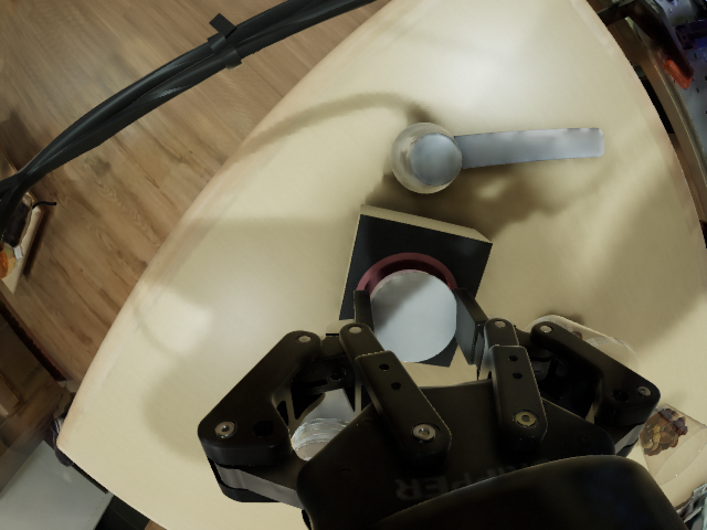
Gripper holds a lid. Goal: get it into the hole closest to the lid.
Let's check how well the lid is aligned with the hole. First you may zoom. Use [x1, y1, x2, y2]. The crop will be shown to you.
[320, 190, 500, 370]
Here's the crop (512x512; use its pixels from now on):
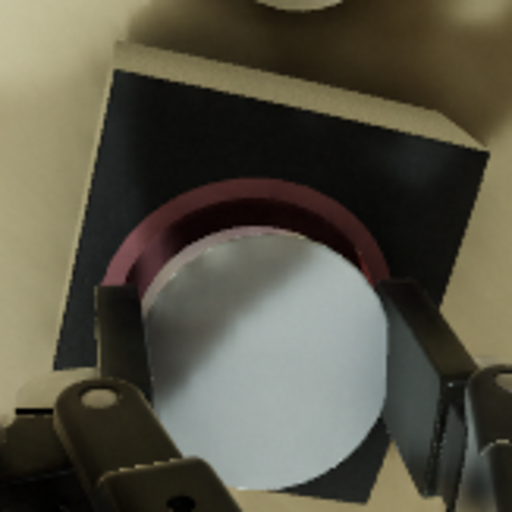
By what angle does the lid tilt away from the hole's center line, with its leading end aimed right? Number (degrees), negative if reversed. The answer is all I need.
-5
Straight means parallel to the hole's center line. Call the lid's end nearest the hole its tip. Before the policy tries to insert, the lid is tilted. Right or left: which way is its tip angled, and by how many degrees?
Left, 5 degrees
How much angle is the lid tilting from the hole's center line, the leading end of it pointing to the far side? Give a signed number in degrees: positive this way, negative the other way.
15
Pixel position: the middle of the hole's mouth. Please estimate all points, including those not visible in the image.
(247, 322)
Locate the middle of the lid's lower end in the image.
(252, 347)
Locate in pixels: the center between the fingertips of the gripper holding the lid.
(256, 330)
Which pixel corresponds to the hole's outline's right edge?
(373, 287)
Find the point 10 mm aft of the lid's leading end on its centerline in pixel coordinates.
(261, 358)
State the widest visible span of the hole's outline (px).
261 px
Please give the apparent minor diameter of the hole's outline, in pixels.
233 px
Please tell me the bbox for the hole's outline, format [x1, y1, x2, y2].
[116, 198, 375, 434]
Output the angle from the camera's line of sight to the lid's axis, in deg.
14°
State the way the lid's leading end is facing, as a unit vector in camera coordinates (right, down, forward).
[0.01, -0.05, 1.00]
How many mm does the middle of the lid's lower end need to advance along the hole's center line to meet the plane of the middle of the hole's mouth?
9.3 mm
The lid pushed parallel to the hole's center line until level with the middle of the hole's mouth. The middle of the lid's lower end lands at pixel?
(246, 325)
